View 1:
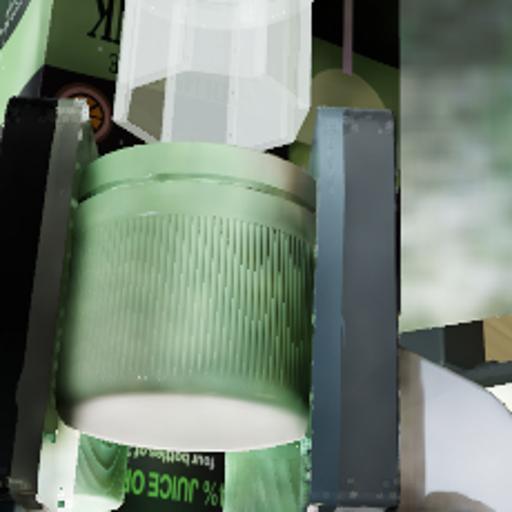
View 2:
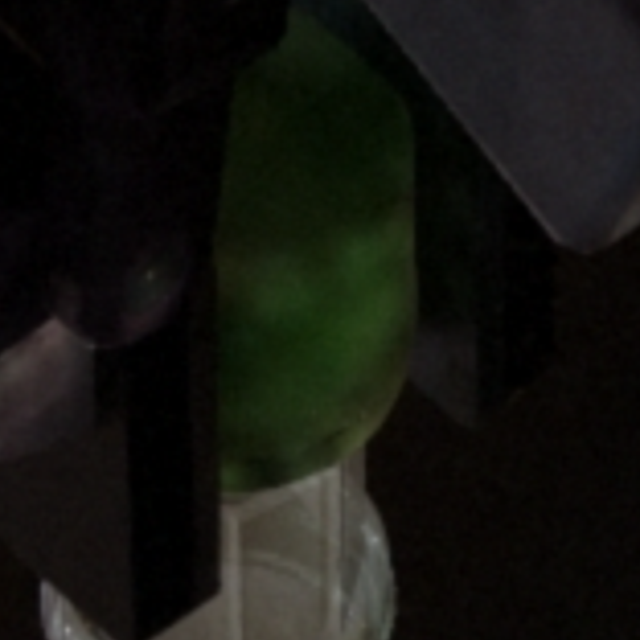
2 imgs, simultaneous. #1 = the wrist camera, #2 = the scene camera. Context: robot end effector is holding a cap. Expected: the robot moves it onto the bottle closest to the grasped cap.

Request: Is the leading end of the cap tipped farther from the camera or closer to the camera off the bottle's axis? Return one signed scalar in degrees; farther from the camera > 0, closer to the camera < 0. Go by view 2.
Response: +1
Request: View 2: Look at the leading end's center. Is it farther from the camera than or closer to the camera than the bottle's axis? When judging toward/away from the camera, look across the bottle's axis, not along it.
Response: closer
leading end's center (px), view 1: (200, 195)
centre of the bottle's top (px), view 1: (209, 114)
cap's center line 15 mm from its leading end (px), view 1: (191, 341)
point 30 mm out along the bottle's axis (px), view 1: (191, 406)
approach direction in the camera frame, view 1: [0.04, -0.87, 0.49]
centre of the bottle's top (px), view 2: (213, 403)
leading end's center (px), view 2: (223, 347)
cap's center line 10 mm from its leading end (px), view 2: (223, 255)
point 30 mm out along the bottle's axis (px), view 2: (206, 121)
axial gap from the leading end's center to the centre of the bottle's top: 8 mm
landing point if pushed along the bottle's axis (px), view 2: (225, 423)
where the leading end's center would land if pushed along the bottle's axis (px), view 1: (204, 122)
